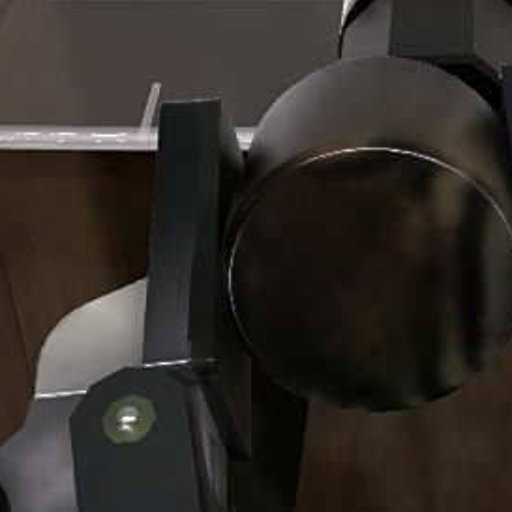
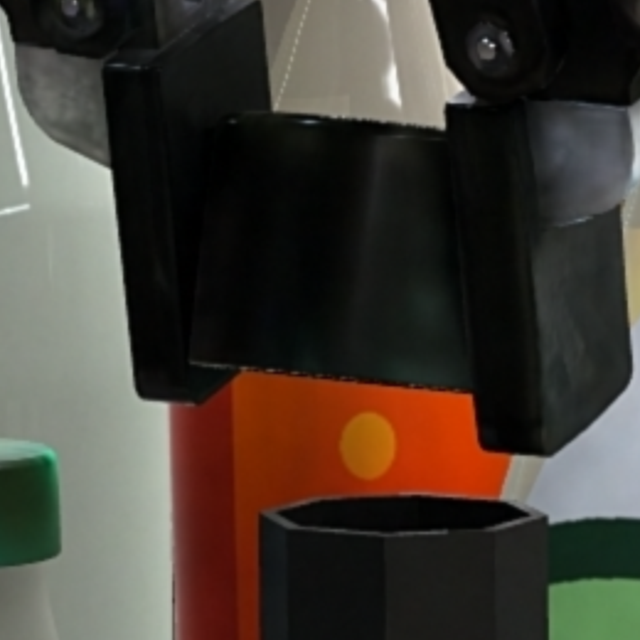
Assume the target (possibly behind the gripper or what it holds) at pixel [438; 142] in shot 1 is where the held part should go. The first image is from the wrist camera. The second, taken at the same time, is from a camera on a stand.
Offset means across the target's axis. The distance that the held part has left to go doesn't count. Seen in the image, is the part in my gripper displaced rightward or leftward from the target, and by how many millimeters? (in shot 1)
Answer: Leftward, 7 mm
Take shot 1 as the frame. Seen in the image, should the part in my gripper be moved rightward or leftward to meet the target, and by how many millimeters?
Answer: Rightward, 7 mm
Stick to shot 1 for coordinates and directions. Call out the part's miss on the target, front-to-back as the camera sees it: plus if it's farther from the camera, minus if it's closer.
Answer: -2 mm
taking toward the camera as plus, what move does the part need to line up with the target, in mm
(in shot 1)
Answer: -2 mm
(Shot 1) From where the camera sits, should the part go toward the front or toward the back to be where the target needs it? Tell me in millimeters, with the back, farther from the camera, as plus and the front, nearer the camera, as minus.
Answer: +2 mm
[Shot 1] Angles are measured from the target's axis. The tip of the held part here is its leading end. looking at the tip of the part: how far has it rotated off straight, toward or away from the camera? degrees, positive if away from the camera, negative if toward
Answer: +10.0°
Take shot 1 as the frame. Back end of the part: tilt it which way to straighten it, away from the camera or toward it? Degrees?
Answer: Away from the camera, 10.0°
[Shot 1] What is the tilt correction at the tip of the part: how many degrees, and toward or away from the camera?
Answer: 10.0° toward the camera
